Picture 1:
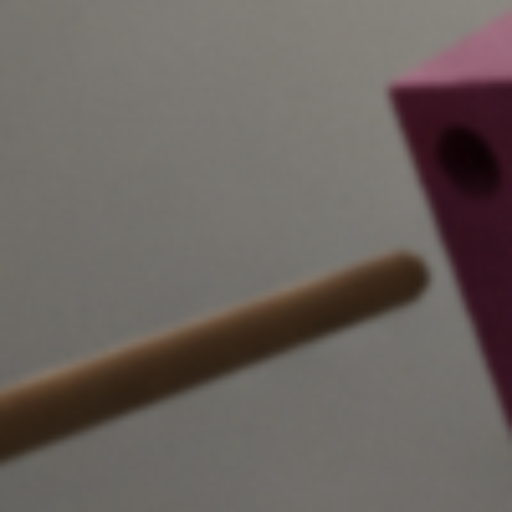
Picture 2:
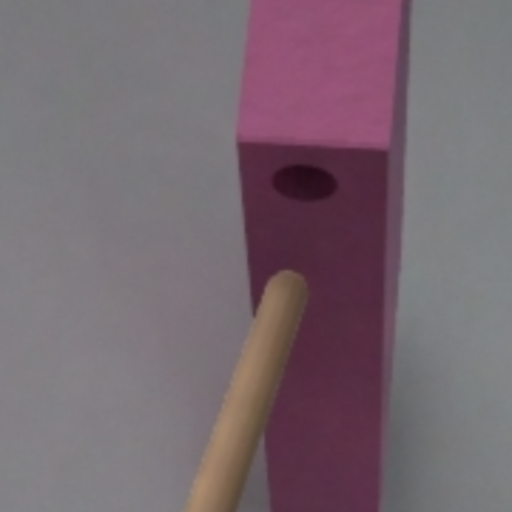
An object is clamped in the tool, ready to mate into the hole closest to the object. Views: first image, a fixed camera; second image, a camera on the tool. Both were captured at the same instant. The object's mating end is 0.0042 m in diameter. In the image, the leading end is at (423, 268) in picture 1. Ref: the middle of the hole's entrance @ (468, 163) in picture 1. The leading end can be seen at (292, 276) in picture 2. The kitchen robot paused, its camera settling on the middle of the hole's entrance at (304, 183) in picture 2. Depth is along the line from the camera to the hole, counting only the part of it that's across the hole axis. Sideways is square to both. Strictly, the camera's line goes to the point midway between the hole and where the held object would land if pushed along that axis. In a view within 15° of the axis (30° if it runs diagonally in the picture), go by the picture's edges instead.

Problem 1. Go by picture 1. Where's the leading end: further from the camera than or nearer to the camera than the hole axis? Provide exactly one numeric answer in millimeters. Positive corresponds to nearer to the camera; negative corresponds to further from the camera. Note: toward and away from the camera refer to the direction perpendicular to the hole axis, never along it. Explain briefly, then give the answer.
Picture 1: leading end at (423, 268), hole at (468, 163)
Picture 2: leading end at (292, 276), hole at (304, 183)
Let g be the gap along the axis, d the offset away from picture 1's camera, and s the offset downward in picture 1
s ≈ 4.3 mm
In picture 1 it looks 6.7 mm out along the axis: 0.78 g + 0.63 d - 0.01 s = 6.7
In picture 2 it looks -0.3 mm across the axis (right is positive): -0.89 d + 0.46 s = -0.3
Solving: g = 6.6 mm, d = 2.6 mm
=> -2.6

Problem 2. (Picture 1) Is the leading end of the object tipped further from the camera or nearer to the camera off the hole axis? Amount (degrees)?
nearer, 6 degrees

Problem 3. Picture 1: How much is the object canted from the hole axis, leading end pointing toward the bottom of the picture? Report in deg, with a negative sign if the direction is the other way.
12
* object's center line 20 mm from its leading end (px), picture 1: (172, 362)
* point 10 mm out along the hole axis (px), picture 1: (373, 226)
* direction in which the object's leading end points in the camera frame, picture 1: [0.84, -0.24, 0.49]
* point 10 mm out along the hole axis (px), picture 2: (295, 282)
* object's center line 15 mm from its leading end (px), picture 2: (246, 409)
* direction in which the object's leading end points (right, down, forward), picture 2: [0.27, -0.84, 0.48]
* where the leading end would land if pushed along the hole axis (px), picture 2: (298, 212)
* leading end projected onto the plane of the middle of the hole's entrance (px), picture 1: (484, 225)
